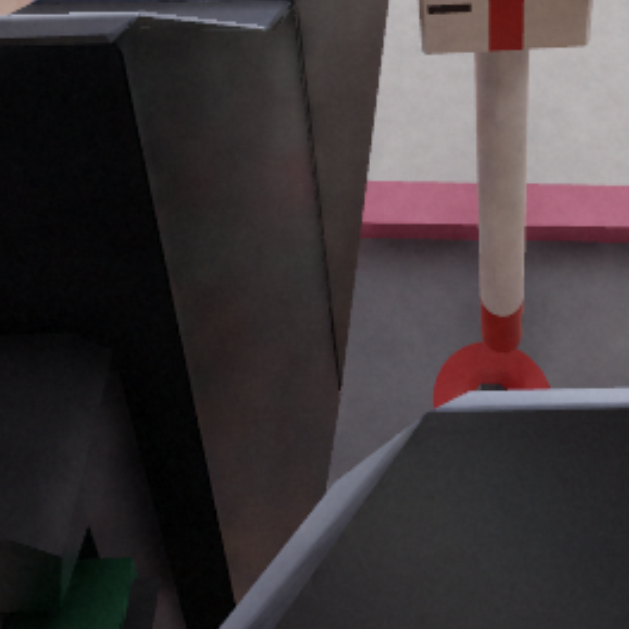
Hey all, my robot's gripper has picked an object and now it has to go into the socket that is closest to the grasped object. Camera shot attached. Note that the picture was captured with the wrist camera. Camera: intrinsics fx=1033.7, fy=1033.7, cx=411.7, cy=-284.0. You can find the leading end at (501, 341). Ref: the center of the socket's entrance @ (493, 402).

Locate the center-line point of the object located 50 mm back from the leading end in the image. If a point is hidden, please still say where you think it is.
(501, 181)

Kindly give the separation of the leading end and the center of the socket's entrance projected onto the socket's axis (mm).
18.8 mm

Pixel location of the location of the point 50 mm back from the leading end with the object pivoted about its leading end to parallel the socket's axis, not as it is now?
(528, 140)

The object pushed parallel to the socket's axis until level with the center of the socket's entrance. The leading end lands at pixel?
(493, 404)

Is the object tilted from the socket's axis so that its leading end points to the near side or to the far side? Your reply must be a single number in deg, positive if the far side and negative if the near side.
9

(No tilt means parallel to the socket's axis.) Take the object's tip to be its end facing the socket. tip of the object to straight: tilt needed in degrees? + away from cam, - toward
-9°

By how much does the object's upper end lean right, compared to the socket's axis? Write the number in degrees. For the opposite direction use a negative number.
-3

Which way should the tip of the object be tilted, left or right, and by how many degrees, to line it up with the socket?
Left, 3 degrees
